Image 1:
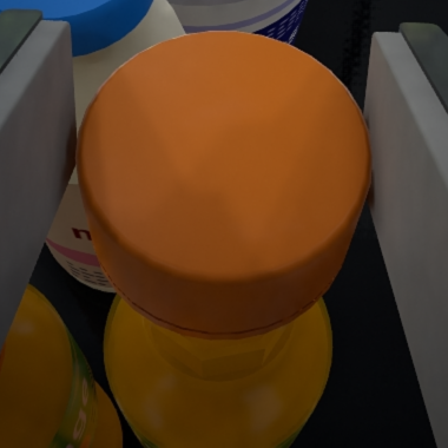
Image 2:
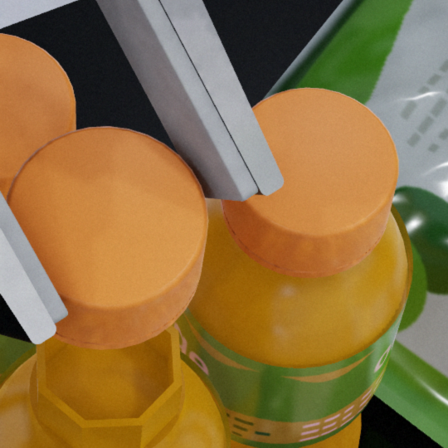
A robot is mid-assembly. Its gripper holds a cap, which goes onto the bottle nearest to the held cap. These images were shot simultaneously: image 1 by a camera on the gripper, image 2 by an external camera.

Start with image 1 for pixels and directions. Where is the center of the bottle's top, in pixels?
(220, 279)
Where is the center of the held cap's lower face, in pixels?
(221, 213)
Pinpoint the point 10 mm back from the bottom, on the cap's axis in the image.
(224, 174)
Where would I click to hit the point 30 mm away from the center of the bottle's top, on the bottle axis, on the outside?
(221, 208)
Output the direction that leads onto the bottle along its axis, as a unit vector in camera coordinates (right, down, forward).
[-0.04, 0.51, 0.86]
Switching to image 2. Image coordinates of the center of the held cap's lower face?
(102, 258)
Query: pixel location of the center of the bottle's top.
(109, 360)
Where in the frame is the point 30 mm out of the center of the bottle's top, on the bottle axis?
(113, 287)
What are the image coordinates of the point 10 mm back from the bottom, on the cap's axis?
(105, 233)
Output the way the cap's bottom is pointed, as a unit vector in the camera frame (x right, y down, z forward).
[-0.16, 0.41, 0.90]
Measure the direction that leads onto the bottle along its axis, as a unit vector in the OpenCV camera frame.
[-0.14, 0.46, 0.88]
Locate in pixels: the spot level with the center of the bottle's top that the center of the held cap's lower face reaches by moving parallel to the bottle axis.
(98, 347)
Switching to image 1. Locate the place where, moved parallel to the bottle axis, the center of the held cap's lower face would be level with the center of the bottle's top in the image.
(219, 298)
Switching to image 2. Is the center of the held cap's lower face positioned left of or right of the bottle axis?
Left
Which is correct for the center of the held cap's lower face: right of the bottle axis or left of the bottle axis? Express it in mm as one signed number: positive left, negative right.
+2
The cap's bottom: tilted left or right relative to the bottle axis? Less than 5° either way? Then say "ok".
ok
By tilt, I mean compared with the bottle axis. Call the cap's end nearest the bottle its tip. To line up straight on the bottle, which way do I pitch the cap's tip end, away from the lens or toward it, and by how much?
Toward the lens, 3°
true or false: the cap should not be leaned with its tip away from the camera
true
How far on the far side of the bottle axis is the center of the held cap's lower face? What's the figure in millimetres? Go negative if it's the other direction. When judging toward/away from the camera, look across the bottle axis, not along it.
+2
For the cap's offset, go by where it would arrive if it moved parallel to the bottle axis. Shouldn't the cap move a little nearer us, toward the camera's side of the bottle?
Yes
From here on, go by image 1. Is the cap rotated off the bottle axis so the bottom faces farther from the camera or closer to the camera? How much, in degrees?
3° closer
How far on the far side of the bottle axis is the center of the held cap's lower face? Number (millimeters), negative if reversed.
-3
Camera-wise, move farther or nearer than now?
Farther
